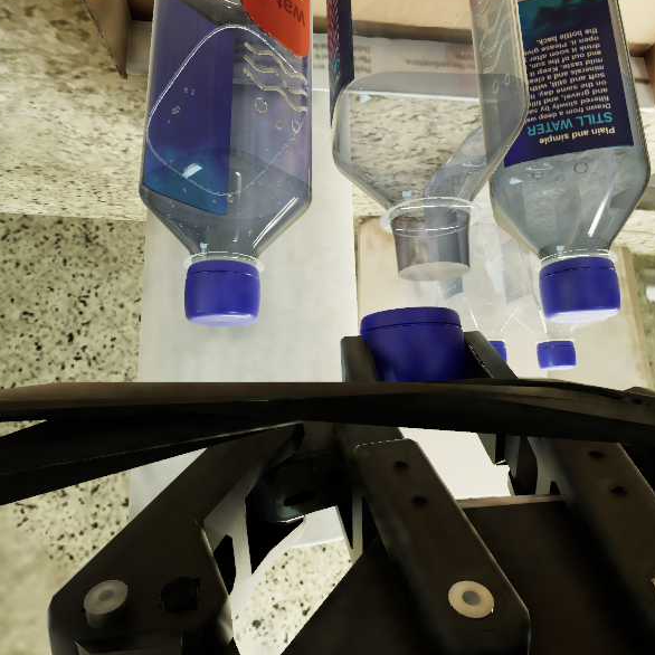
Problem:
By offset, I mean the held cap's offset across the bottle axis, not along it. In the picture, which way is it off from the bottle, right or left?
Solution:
left

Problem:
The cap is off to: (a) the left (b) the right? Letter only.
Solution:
a

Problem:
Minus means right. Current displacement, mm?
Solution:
8.5 mm

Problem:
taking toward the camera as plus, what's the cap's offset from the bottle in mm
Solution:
+12.5 mm

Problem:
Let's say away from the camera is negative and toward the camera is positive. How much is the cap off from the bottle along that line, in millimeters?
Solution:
+12.5 mm
